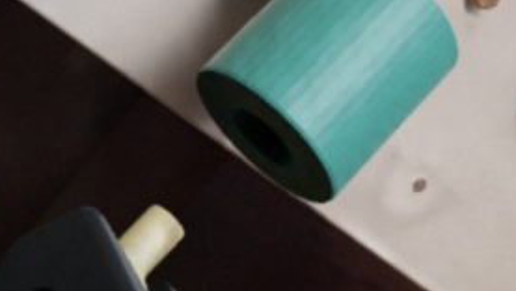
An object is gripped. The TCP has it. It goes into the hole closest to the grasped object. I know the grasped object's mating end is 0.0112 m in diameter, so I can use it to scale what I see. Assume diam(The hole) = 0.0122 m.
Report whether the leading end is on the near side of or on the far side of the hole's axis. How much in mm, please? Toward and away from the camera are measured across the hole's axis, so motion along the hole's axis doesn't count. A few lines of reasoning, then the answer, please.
Leading end at (170, 218), hole at (262, 137)
Gap along the axis ≈ 17.9 mm
Pushed straight in, it lands at (249, 136)
Its miss has a component of 7.9 px to the far side
Scale that way ≈ 2.01 px/mm
Offset = 7.9 / 2.01 = 3.9 mm
So: Far side, 3.9 mm

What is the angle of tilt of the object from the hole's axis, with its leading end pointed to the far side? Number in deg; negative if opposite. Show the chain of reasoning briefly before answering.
If it were straight, the object would be seen about 78° from end-on
It's seen about 77° from end-on
Its back end leans 78 - 77 = 1° to the near side, so its leading end points to the far side
So: 1

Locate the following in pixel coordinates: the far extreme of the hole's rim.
(254, 146)

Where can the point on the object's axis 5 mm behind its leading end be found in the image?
(147, 242)

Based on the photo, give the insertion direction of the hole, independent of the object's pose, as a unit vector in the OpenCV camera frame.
[0.68, -0.66, 0.31]

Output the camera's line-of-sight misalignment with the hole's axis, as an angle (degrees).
72°

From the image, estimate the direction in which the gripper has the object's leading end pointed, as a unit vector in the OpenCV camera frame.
[0.68, -0.66, 0.33]

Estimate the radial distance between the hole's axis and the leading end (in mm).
4.3 mm
